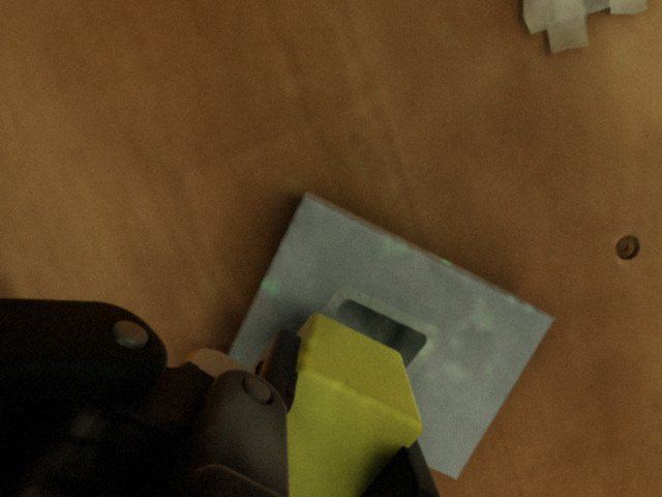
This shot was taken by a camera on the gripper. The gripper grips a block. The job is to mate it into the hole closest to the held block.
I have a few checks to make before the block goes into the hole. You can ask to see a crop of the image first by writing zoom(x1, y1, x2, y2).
zoom(100, 160, 430, 490)
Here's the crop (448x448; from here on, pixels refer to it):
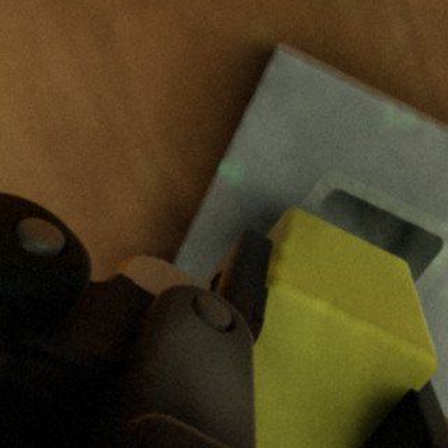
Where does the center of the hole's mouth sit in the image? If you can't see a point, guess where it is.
[351, 263]
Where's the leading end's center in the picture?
[310, 283]
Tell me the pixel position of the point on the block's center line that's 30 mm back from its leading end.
[302, 372]
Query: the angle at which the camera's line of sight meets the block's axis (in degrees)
26°
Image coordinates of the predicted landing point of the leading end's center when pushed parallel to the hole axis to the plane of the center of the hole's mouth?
[310, 264]
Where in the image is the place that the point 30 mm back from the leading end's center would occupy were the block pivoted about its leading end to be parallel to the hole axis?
[313, 373]
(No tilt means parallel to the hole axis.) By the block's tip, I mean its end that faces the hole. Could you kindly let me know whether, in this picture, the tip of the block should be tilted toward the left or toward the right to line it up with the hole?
The tip should be tilted toward the left.
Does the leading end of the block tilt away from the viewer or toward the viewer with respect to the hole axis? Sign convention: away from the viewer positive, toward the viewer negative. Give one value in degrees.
1
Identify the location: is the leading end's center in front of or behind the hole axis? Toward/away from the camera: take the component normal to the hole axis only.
In front
